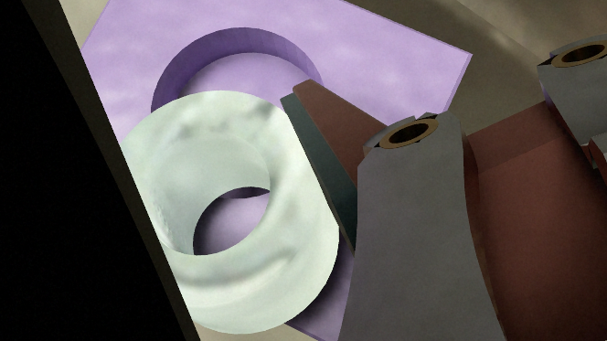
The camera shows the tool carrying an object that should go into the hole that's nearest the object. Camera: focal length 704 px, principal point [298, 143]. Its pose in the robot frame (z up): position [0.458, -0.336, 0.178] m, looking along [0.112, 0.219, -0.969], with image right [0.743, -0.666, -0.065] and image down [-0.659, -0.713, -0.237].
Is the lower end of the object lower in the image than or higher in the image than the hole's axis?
Lower
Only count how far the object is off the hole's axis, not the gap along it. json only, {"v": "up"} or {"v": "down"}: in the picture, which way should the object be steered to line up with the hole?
{"v": "up"}
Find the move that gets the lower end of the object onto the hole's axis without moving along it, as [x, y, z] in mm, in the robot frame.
[17.3, 24.9, 0.0]
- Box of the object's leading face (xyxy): [155, 151, 338, 333]
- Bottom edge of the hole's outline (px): [236, 199]
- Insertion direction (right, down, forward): [0.06, 0.24, 0.97]
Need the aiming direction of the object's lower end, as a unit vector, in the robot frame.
[-0.04, -0.21, -0.98]
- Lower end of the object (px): [245, 237]
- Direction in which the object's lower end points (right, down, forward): [0.17, 0.41, 0.90]
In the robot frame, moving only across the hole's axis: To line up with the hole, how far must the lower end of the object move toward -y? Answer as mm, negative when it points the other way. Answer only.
-24.9
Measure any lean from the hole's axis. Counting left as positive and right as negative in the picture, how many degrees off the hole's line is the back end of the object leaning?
6°
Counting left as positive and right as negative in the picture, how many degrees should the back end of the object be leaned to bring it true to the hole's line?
-6°
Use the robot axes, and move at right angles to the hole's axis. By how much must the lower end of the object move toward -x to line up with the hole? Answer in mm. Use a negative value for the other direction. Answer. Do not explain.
-17.3
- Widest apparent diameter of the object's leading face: 190 px
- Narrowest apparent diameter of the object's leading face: 174 px
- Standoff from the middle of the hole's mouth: 11.2 mm
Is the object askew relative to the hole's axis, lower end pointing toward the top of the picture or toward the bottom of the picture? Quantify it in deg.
Down, 10 degrees
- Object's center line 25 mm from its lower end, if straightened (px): [224, 221]
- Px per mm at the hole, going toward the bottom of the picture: 4.2
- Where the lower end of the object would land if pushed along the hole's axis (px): [252, 243]
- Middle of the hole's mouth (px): [238, 110]
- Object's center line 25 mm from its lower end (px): [209, 195]
